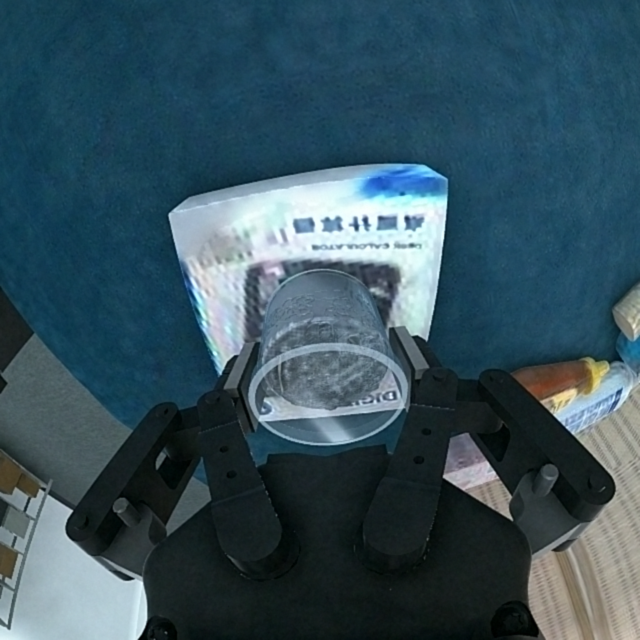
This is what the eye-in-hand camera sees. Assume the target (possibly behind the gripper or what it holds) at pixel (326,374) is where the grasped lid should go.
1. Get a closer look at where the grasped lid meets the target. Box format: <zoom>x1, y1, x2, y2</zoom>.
<zoom>210, 210, 490, 490</zoom>
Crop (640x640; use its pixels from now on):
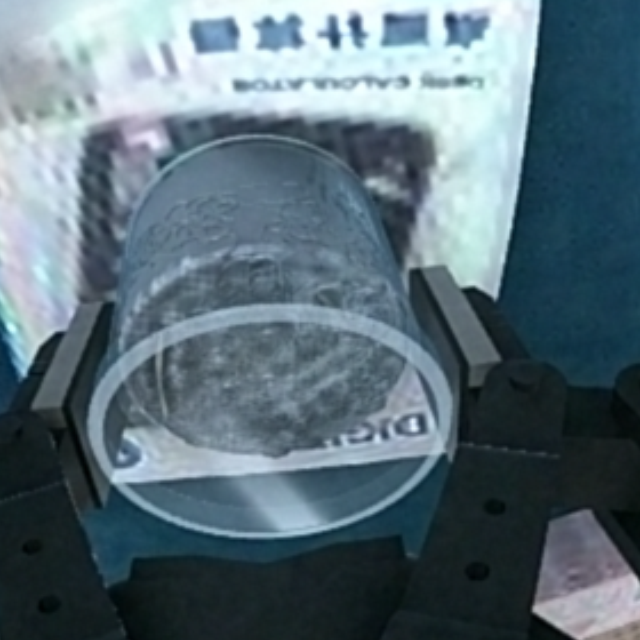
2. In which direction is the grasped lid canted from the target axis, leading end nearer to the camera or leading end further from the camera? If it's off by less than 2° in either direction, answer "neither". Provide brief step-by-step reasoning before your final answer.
If it were straight, the grasped lid would be seen about 48° from end-on
It's seen about 49° from end-on
Its rear end leans 49 - 48 = 1° further from the camera, so its leading end points nearer to the camera
So: neither
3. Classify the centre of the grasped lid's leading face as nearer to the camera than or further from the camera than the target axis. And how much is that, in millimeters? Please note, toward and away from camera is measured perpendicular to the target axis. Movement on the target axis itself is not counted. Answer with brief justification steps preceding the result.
Leading end at [270, 413], target at [265, 375]
Gap along the axis ≈ 11.4 mm
Pushed straight on, it lands at [265, 366]
Its miss has a component of 9.5 px nearer to the camera
Scale that way ≈ 3.89 px/mm
Offset = 9.5 / 3.89 = 2.4 mm
So: 2.4 mm nearer
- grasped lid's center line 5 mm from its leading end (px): [271, 436]
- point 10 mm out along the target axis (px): [269, 416]
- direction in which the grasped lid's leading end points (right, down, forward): [-0.03, -0.59, 0.80]
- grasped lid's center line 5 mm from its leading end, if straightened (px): [272, 435]
